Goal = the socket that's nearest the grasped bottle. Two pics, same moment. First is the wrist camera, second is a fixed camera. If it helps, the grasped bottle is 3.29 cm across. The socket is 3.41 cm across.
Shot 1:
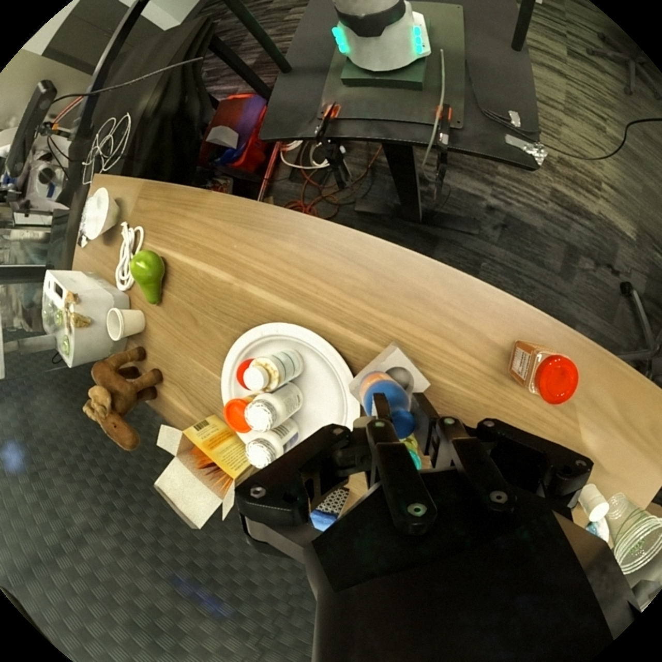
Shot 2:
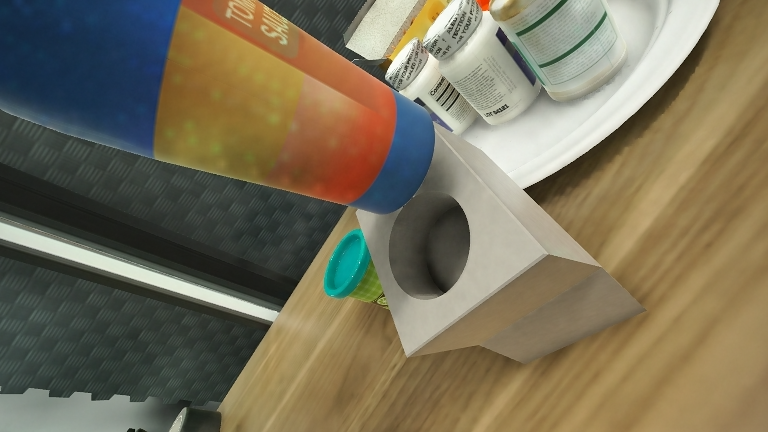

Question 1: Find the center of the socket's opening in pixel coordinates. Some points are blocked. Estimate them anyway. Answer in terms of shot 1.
[397, 383]

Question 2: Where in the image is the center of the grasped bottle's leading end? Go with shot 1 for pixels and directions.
[376, 388]

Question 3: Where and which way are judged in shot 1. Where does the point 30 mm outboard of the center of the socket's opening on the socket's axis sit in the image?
[404, 390]

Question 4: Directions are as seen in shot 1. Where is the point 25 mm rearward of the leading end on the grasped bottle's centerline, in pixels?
[380, 394]

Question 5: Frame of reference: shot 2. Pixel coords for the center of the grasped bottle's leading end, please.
[394, 161]

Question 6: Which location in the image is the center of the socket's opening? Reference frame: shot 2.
[423, 243]

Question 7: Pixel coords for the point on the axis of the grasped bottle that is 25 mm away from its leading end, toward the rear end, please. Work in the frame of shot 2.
[315, 127]

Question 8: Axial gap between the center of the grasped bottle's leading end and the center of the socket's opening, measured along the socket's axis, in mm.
14.8 mm

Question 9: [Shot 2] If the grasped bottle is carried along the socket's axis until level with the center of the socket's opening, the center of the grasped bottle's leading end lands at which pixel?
[428, 175]

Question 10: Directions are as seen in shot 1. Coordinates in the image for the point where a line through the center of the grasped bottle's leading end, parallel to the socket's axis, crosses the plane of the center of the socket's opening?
[374, 385]

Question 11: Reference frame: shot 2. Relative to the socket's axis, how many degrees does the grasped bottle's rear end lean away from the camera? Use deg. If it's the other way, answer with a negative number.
-1

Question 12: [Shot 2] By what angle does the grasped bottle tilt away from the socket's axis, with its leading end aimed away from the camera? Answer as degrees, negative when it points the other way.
1

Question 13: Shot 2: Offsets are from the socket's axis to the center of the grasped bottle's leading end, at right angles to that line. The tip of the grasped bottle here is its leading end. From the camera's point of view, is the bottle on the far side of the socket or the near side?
The far side

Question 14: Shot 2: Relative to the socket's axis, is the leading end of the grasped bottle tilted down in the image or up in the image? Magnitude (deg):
0°

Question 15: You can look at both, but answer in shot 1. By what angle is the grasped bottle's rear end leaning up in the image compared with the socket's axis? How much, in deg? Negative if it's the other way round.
1

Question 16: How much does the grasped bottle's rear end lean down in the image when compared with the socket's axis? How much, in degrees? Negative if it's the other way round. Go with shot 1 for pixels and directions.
-1

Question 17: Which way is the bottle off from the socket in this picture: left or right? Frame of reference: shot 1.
left

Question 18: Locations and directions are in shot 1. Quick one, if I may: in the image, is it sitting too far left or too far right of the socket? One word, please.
left
